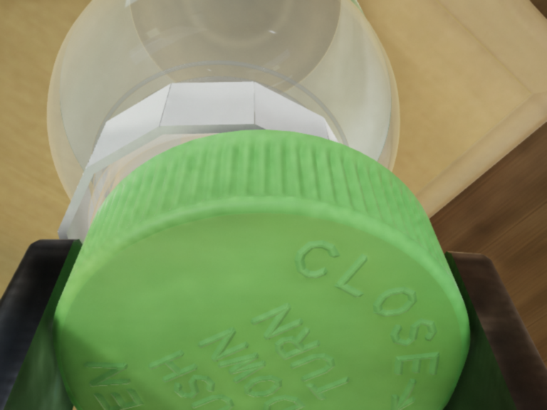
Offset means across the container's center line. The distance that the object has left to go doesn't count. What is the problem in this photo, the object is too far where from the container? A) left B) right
B
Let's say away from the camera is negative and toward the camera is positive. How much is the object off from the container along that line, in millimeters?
-2.5 mm
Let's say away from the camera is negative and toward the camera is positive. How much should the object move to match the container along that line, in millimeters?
+2.5 mm
